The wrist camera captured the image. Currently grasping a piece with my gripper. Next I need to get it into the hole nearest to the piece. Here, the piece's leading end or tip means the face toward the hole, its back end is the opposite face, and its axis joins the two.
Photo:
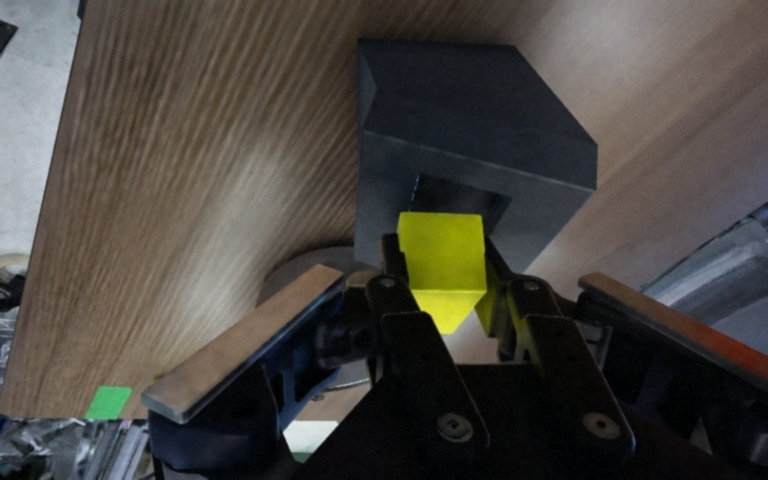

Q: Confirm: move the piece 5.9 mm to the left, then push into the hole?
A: Not yet. That move goes the wrong way. Swing the piece's back end 14.2 degrees to the left and 4.2 degrees toward the viewer, pivoting on its leading end. Shift the piece 5.9 mm to the right. Then slide it straight in.
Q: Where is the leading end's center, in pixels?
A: [428, 246]
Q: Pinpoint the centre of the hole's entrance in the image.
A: [447, 229]
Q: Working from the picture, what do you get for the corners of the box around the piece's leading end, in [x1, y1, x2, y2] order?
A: [388, 210, 481, 273]
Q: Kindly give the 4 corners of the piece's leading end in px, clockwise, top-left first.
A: [400, 210], [481, 213], [449, 273], [388, 272]
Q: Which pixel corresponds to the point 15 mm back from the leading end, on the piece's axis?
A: [430, 281]
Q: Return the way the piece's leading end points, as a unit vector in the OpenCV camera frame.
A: [0.00, -0.90, 0.43]
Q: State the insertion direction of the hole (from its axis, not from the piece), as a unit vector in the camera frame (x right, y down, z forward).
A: [0.25, -0.84, 0.48]
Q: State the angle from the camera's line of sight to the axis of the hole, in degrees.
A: 58.3
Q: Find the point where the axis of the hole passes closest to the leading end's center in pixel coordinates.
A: [442, 249]
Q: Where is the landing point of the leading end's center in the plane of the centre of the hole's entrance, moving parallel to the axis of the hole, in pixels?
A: [433, 226]
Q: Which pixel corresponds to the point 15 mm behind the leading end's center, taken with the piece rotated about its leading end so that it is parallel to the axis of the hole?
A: [420, 278]
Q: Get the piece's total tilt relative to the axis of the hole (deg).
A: 14.8
